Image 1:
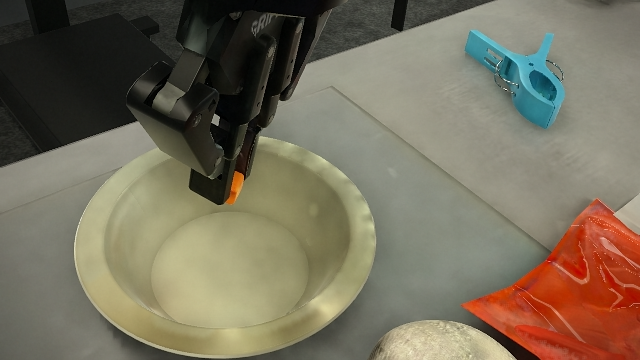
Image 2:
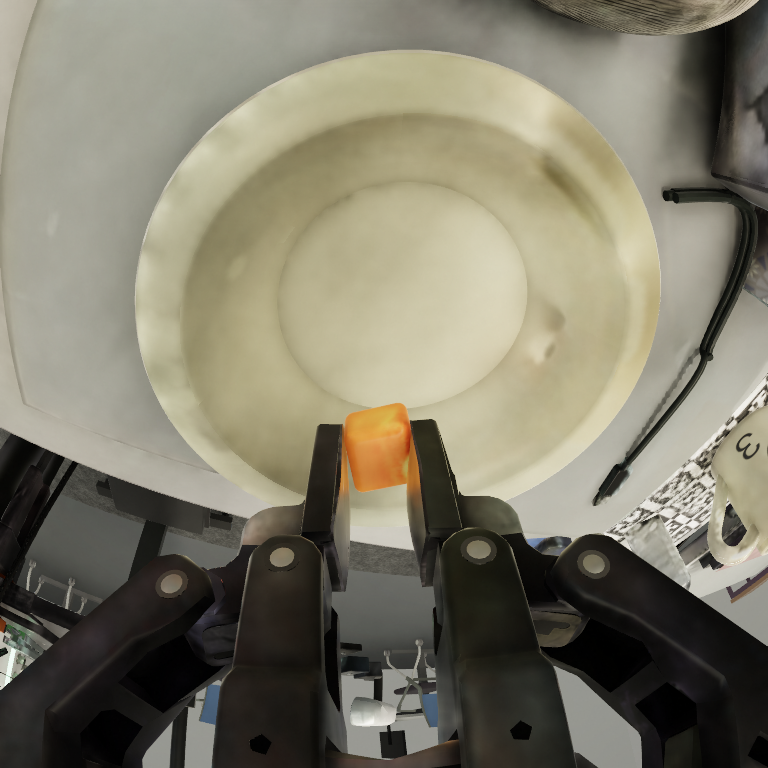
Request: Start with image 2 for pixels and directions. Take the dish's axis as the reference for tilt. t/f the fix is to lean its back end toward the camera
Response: false

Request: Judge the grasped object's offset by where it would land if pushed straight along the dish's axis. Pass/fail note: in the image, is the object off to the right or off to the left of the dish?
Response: Off to the left

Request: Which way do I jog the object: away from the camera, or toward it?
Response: toward

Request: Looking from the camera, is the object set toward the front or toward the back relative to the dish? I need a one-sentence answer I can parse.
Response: It is set toward the back.
